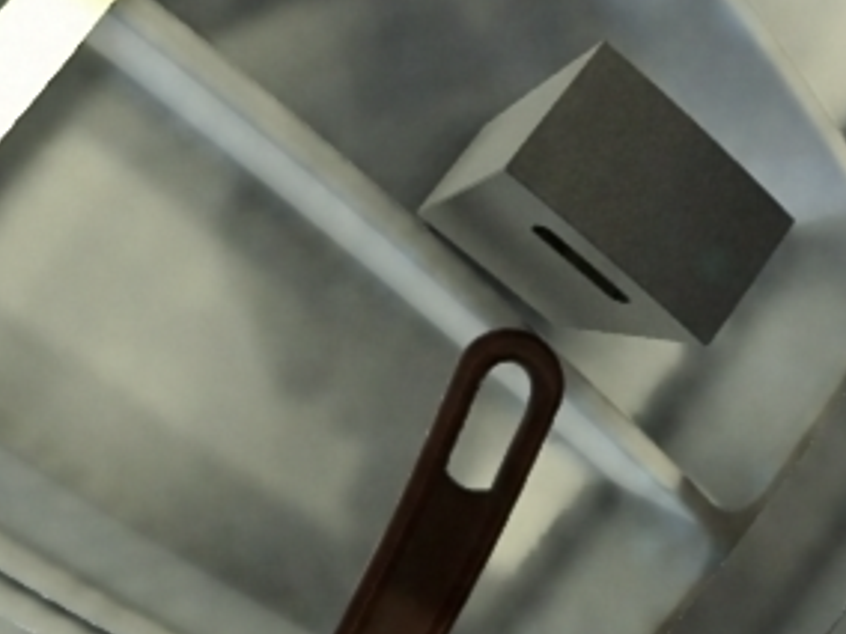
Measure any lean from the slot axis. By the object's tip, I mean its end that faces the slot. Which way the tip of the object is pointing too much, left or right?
It points too much to the left.

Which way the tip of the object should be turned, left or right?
It should be turned to the right.

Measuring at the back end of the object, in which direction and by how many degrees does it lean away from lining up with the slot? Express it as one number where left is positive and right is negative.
-12.7°
